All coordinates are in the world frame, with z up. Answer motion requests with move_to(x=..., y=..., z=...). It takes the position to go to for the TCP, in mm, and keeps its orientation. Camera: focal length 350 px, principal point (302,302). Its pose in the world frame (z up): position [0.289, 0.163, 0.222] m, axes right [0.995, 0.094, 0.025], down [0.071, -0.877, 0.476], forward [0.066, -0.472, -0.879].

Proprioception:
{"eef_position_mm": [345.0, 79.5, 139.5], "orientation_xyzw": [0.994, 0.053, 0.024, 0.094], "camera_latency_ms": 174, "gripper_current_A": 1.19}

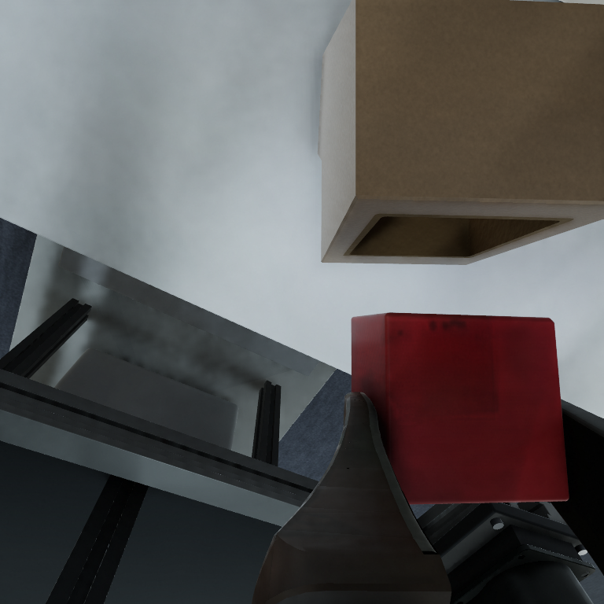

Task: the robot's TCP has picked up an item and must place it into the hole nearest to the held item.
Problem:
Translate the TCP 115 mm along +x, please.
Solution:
move_to(x=460.0, y=79.5, z=139.5)

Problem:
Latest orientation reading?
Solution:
[0.994, 0.053, 0.024, 0.094]
